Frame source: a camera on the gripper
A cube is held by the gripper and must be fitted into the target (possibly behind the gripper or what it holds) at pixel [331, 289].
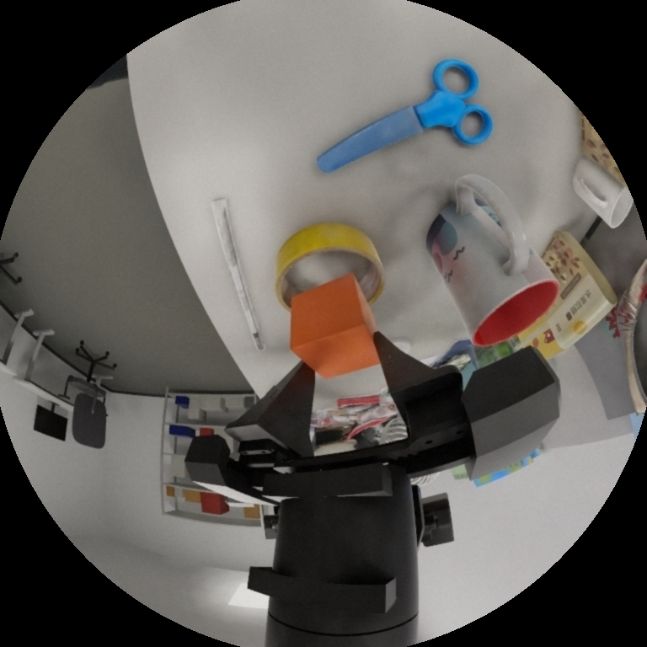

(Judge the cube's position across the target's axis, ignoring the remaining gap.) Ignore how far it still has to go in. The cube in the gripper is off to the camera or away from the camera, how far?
Away from the camera, 9.5 mm.
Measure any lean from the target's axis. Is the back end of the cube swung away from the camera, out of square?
No
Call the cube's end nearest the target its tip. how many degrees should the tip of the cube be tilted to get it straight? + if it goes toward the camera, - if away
+5.8°
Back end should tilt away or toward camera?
away
